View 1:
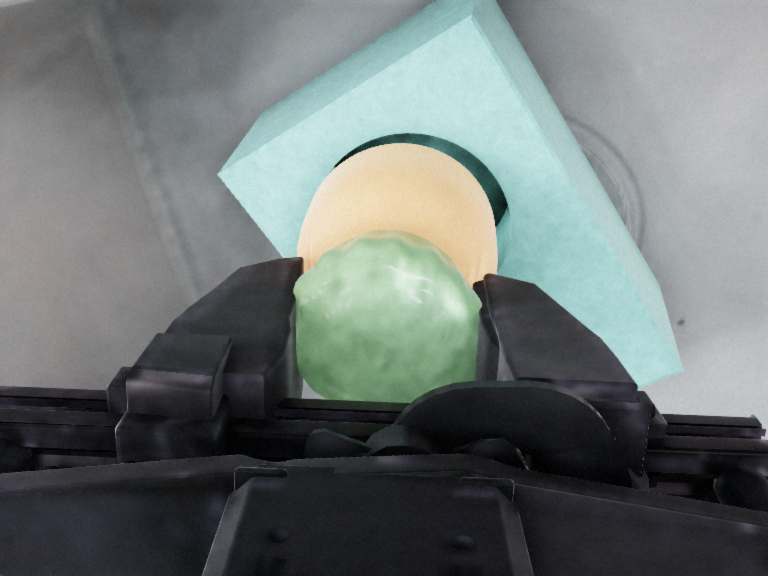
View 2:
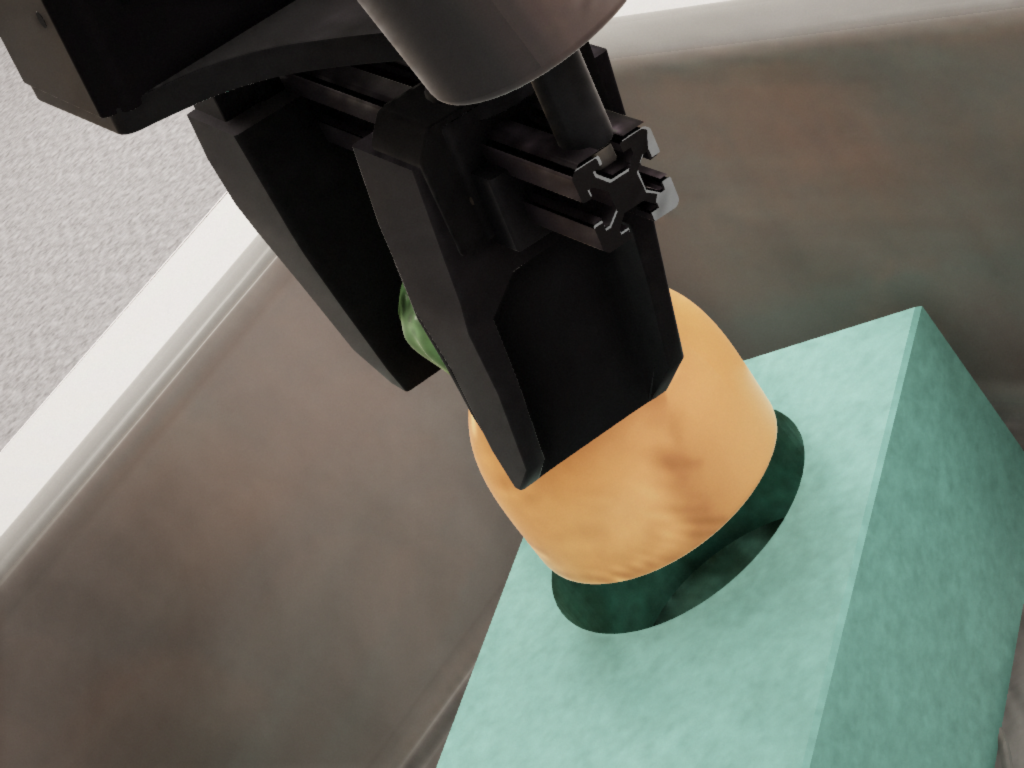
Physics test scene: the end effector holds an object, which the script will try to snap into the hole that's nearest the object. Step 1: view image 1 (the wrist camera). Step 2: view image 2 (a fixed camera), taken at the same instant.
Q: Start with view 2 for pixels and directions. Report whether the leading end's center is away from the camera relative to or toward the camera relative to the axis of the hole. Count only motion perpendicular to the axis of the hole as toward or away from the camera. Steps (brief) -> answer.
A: View 2: leading end at x=654, y=483, hole at x=674, y=516
View 1: leading end at x=401, y=232, hole at x=412, y=227
Let g be the gap along the axis, d the offset away from view 2's camera, and s the offset to the right in view 2
s ≈ 0.7 mm
In view 2 it looks 5.1 mm out along the axis: 0.85 g + 0.53 d = 5.1
In view 1 it looks -1.8 mm across the axis (right is positive): -0.99 d + 0.12 s = -1.8
Solving: g = 4.8 mm, d = 1.9 mm
Answer: away
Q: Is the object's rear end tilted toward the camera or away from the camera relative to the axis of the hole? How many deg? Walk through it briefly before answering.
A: Leading end at x=654, y=483
10 mm back along its center line: x=618, y=431
If it were straight, that would be at x=613, y=433
The difference has a component of 0.9 px toward the camera
At about 3.77 px/mm, that's 0.9 / 3.77 = 0.2 mm
Its rear end leans asin(0.2 / 10) = 1° that way, so its leading end points away from the camera
Answer: toward, 1°
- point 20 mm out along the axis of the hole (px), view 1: x=401, y=277
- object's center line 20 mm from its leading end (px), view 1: x=393, y=280
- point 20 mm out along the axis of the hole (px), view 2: x=592, y=415
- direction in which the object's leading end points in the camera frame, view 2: [0.51, 0.71, 0.48]
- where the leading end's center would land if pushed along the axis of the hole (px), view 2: x=674, y=507
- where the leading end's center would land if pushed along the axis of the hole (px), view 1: x=404, y=221
